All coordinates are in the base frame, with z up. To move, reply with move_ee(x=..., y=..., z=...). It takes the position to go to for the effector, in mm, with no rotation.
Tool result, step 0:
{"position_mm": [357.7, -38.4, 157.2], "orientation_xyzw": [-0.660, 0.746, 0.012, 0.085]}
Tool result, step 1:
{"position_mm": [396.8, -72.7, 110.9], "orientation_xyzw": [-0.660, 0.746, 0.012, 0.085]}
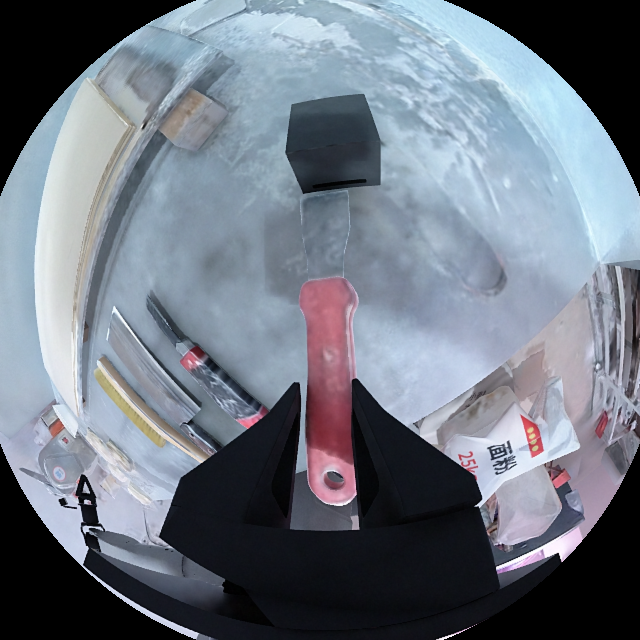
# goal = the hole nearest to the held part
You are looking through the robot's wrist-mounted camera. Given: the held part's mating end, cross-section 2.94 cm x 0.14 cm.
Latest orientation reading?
[-0.660, 0.746, 0.012, 0.085]
